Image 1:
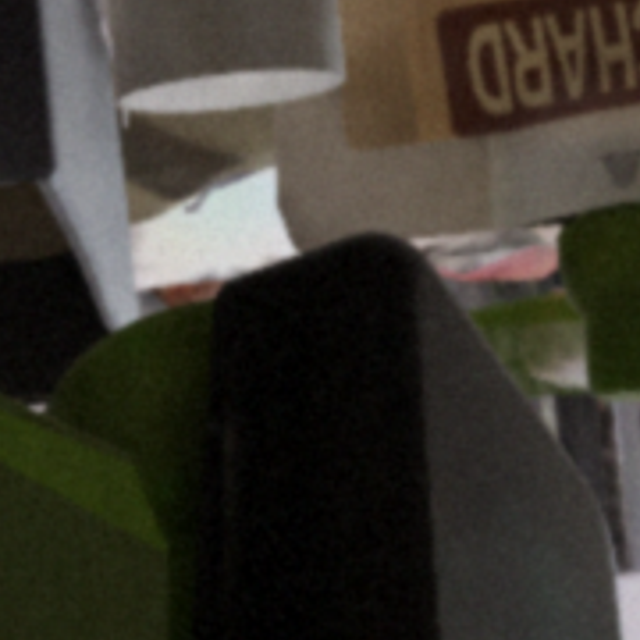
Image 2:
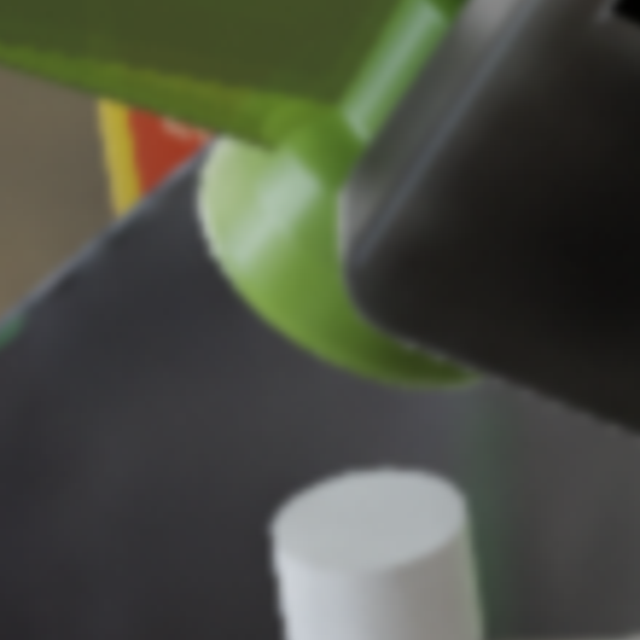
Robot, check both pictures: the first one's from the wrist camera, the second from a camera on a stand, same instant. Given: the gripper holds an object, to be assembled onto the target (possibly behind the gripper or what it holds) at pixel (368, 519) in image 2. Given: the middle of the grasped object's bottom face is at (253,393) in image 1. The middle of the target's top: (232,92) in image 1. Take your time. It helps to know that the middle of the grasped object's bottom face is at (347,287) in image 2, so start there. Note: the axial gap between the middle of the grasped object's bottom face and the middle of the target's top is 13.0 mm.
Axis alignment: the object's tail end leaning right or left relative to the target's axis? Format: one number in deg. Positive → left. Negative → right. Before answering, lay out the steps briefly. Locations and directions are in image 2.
Leading end at (347,287)
10 mm back along its center line: (438,137)
If it were straight, that would be at (321,103)
The difference has a component of 111.0 px right
At about 20.81 px/mm, that's 111.0 / 20.81 = 5.3 mm
Its tail end leans asin(5.3 / 10) = 32° that way, so its leading end points left
Answer: -32
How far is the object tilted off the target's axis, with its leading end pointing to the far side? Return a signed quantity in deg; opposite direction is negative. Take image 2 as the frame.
13
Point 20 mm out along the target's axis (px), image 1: (275,557)
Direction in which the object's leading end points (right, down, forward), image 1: [0.02, -0.80, 0.61]
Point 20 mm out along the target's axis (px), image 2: (318,161)
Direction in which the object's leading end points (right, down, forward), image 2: [-0.47, 0.75, 0.47]
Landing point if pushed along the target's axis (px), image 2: (379,517)
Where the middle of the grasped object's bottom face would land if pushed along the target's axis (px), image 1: (224,91)
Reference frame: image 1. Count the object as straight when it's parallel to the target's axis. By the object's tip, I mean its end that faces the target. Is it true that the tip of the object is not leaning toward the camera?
Yes
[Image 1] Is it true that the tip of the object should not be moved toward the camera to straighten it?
No
